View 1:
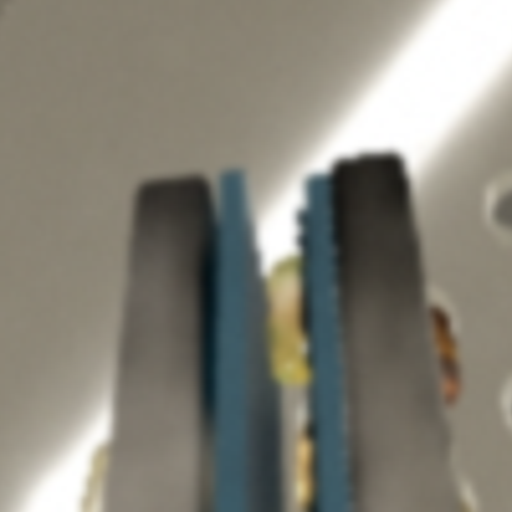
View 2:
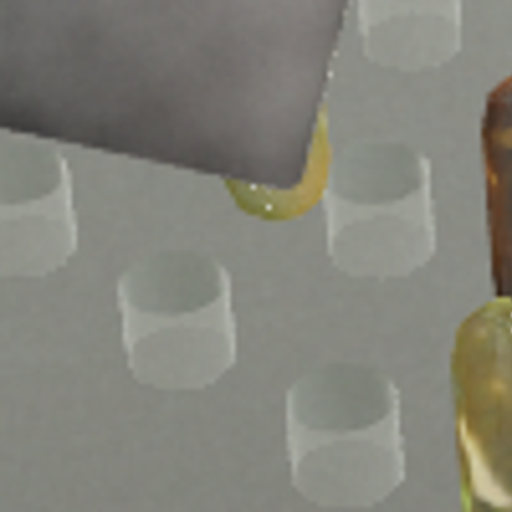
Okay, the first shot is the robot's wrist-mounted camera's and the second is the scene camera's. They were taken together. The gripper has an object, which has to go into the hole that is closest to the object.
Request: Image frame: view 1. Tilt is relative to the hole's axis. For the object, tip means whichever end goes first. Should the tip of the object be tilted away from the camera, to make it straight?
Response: No
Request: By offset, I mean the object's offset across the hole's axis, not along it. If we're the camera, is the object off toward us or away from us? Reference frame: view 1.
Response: toward us
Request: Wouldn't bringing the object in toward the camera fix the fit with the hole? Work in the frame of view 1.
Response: No
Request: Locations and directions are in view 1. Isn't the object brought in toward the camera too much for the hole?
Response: Yes
